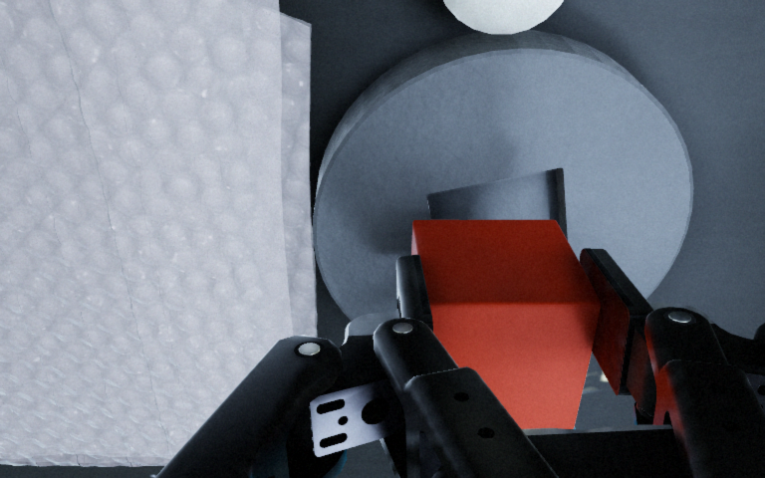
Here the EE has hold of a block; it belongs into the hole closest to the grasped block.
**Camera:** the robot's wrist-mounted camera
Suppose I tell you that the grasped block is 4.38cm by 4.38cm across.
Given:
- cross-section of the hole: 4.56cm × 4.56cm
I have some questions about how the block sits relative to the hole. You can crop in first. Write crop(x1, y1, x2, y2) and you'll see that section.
crop(250, 70, 650, 470)
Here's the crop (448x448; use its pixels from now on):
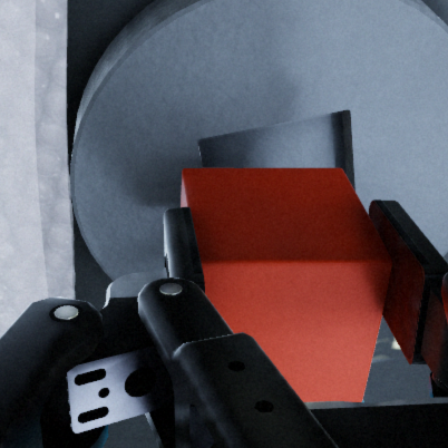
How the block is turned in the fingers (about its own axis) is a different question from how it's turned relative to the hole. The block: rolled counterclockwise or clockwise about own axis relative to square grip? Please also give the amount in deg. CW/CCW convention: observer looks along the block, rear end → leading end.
2 deg clockwise
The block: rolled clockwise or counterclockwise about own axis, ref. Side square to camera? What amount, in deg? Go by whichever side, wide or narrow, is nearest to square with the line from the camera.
18 deg clockwise
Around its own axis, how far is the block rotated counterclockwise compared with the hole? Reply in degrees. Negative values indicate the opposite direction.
-13
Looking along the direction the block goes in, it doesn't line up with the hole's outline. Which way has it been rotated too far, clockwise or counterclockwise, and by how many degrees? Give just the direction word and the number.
clockwise 13
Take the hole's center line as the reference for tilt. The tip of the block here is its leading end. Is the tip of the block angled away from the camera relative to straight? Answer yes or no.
yes
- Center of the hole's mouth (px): (281, 187)
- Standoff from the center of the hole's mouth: 22.8 mm
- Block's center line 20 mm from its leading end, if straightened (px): (267, 280)
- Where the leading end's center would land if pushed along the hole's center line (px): (244, 189)
